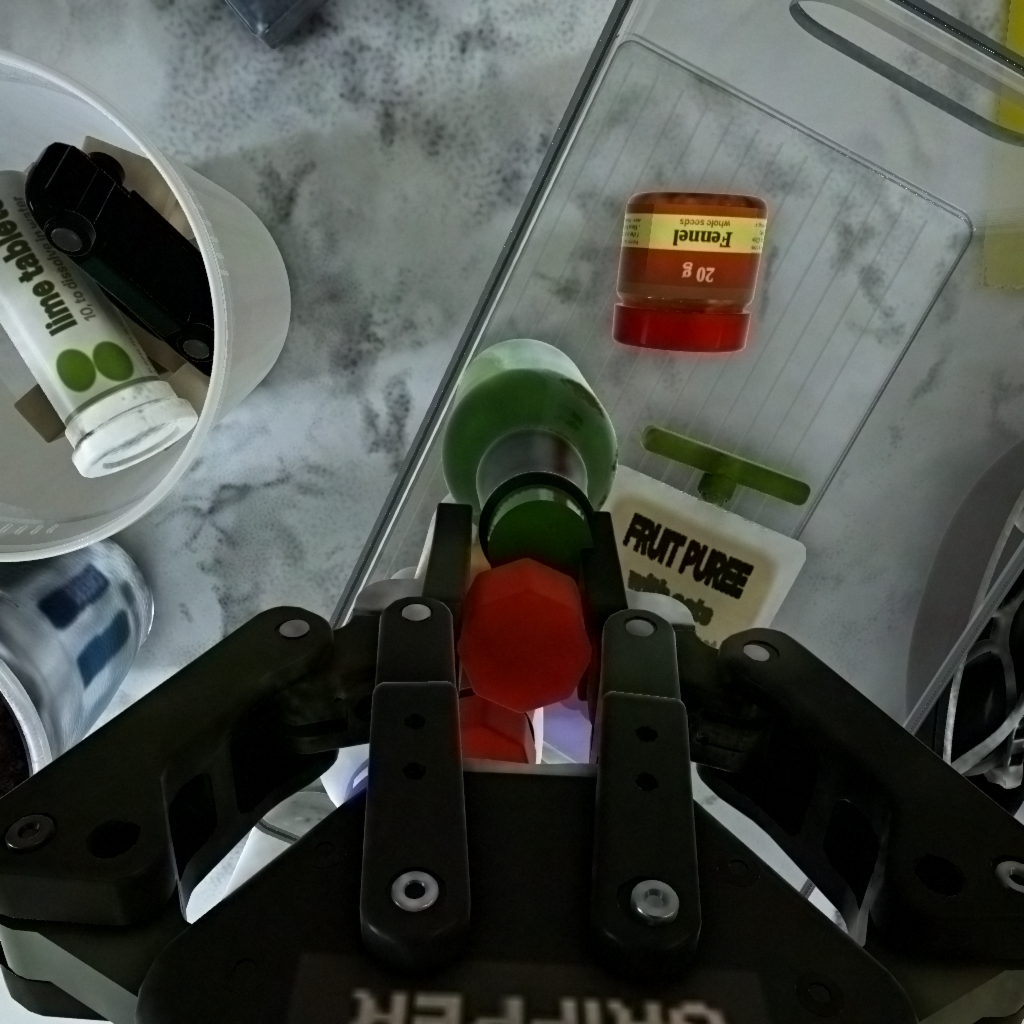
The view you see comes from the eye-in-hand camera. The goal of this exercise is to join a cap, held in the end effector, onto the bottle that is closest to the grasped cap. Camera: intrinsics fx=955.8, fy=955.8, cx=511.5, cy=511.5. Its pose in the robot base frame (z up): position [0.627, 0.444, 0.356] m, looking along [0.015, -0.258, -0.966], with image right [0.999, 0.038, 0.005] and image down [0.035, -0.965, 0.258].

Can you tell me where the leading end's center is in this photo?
(522,619)
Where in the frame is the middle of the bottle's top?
(540,551)
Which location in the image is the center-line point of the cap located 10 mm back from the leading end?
(523,642)
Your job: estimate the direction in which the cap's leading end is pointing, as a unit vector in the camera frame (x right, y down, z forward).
[-0.01, -0.30, 0.95]
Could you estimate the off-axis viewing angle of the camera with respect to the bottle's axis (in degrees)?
17
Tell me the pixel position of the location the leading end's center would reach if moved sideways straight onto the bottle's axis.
(541,559)
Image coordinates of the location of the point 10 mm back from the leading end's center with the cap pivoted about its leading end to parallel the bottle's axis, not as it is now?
(523,640)
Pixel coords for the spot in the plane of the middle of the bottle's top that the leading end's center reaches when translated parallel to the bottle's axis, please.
(522,609)
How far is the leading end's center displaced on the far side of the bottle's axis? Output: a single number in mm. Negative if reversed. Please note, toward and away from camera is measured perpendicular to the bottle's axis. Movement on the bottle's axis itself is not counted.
+11
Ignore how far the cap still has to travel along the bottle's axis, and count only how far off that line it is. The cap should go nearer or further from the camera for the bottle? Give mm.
Nearer, 11 mm.
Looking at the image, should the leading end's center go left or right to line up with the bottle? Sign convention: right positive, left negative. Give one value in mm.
+4
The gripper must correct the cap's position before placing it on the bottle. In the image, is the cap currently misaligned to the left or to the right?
To the left
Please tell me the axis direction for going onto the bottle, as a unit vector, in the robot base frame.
[0.00, 0.00, -1.00]
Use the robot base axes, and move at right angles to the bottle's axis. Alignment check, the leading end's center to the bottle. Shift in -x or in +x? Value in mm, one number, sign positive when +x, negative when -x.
+3
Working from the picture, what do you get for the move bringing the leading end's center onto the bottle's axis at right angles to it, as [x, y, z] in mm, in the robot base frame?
[3.0, 11.8, 0.0]
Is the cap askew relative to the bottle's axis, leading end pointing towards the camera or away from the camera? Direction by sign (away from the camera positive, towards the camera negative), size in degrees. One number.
-3
